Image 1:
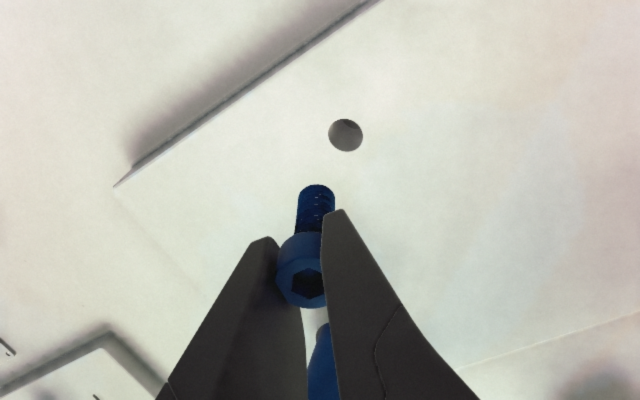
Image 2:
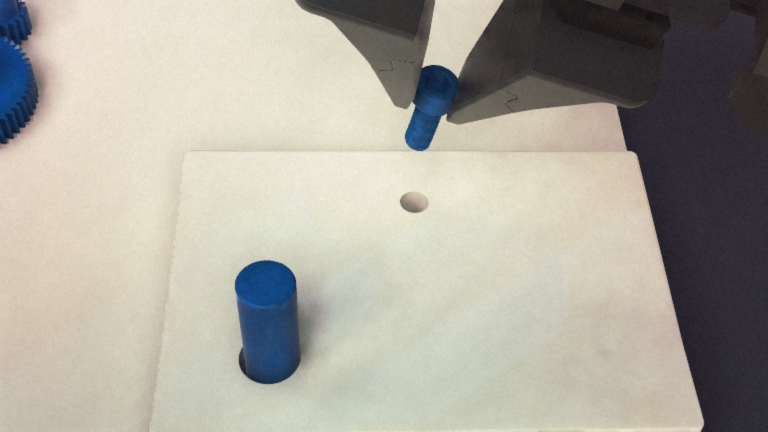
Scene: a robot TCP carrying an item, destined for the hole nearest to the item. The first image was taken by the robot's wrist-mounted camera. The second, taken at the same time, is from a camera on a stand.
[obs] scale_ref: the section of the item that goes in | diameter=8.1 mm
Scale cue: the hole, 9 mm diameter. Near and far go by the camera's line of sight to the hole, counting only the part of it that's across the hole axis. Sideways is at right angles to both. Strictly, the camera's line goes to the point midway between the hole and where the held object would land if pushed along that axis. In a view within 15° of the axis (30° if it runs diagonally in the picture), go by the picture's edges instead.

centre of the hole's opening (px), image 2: (414, 201)
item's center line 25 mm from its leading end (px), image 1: (309, 272)
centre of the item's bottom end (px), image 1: (316, 198)
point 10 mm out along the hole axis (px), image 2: (416, 180)
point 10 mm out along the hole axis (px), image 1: (336, 152)
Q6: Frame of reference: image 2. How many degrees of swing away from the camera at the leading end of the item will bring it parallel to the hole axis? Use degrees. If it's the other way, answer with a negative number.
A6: -8
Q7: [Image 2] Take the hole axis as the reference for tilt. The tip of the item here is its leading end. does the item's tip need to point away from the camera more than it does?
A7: no
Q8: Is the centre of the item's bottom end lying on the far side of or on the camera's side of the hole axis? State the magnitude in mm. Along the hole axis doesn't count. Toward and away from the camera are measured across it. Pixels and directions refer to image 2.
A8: camera's side, 1.3 mm
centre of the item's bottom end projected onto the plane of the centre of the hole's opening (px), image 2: (411, 204)
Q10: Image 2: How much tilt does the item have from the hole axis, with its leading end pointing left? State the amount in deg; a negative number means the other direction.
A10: 9
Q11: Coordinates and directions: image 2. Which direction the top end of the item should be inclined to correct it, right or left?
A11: It should be inclined to the left.
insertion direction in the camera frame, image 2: [-0.04, 0.65, 0.76]
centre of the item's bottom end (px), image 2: (417, 140)
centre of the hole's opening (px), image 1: (345, 135)
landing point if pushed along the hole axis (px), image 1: (345, 141)
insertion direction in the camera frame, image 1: [0.25, -0.51, 0.82]
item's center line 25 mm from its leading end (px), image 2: (435, 88)
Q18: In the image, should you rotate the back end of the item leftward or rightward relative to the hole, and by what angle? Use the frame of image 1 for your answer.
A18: Leftward, 11°
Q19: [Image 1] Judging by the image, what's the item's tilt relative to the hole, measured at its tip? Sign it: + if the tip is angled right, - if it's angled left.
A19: -11°
